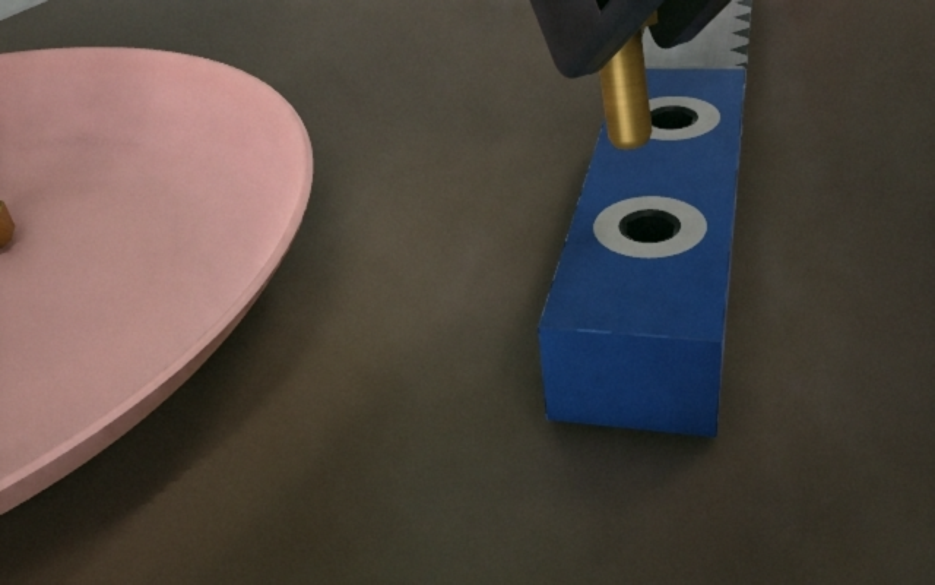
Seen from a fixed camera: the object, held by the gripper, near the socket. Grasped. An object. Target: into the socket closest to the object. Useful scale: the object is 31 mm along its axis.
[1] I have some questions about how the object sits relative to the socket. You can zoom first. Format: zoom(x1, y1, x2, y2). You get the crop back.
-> zoom(530, 10, 830, 310)
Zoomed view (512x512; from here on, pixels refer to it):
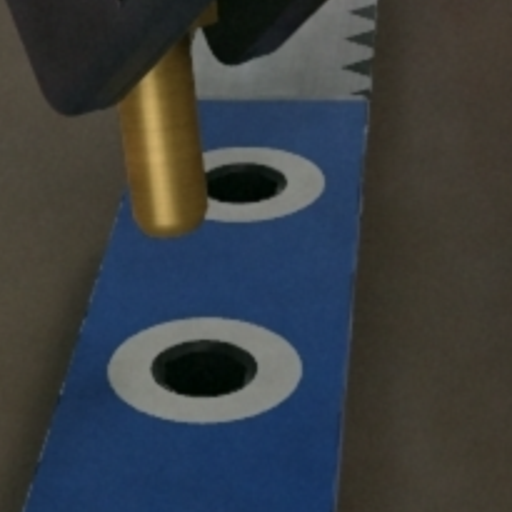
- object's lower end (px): (172, 229)
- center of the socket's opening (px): (203, 368)
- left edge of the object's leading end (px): (137, 233)
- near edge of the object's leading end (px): (171, 240)
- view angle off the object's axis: 72°
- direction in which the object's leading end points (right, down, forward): [0.19, 0.89, 0.42]
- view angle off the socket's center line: 57°
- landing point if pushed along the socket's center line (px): (174, 348)
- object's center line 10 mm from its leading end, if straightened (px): (172, 143)
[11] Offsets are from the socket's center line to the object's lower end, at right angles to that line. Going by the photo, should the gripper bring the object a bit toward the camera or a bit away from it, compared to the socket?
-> A bit toward the camera, 4.1 mm.
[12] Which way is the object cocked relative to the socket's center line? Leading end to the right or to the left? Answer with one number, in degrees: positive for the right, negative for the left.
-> 6
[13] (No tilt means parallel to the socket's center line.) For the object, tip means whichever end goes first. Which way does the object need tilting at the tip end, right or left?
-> Left
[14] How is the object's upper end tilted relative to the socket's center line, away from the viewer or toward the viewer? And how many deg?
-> away, 11°
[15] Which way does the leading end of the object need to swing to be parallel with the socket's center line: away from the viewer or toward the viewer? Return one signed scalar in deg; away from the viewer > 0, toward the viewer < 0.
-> 11
